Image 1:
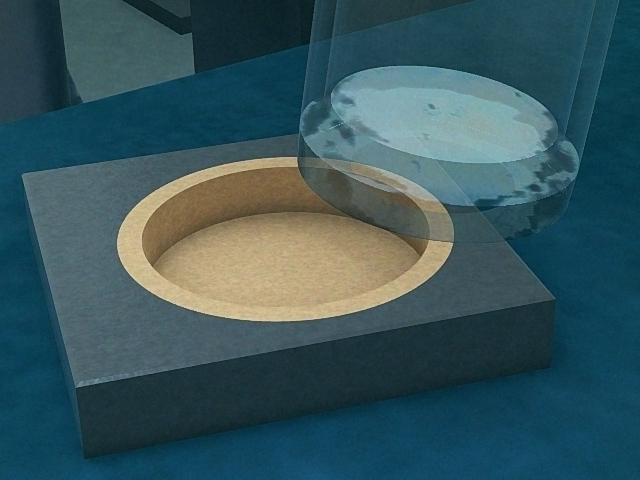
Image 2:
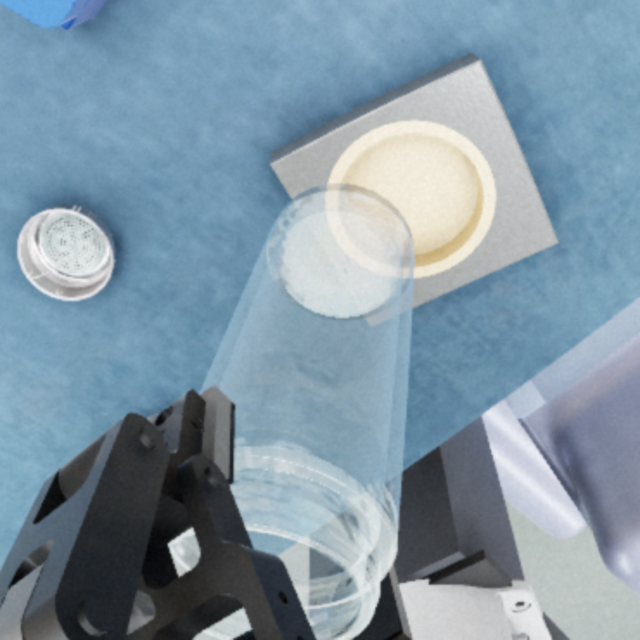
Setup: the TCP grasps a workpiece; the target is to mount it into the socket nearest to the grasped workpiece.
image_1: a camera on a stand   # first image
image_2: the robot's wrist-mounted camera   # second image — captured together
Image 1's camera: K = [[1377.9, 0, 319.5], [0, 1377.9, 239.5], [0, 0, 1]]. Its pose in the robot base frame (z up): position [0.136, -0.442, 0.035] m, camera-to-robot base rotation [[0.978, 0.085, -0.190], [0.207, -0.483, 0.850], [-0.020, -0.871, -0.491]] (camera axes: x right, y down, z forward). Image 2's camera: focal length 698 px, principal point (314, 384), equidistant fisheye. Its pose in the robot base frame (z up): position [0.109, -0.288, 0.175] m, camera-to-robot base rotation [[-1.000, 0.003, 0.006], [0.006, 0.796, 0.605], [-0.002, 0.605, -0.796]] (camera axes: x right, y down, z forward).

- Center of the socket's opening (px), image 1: (285, 230)
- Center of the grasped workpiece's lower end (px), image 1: (432, 175)
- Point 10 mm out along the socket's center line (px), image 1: (284, 192)
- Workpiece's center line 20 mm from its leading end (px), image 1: (446, 100)
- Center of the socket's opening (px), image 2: (411, 203)
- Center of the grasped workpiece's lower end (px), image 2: (342, 248)
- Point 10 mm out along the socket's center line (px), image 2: (414, 211)
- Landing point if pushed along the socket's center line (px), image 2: (341, 242)
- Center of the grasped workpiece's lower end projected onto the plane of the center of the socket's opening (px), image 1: (432, 201)

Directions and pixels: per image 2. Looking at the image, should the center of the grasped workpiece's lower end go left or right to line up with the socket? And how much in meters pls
0.035 m right

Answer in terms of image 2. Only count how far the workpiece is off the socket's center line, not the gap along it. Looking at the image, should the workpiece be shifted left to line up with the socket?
No

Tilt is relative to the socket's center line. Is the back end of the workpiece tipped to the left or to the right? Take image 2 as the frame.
left

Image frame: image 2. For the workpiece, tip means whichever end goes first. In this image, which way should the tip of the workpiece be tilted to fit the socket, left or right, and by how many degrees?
Left, 8 degrees

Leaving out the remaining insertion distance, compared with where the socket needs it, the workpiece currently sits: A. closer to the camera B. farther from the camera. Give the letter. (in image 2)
B

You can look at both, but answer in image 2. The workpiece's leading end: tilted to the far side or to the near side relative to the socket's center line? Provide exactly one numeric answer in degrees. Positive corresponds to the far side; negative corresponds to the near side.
0

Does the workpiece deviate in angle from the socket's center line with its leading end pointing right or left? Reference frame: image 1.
Left

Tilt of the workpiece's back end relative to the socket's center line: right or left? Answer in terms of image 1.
Right
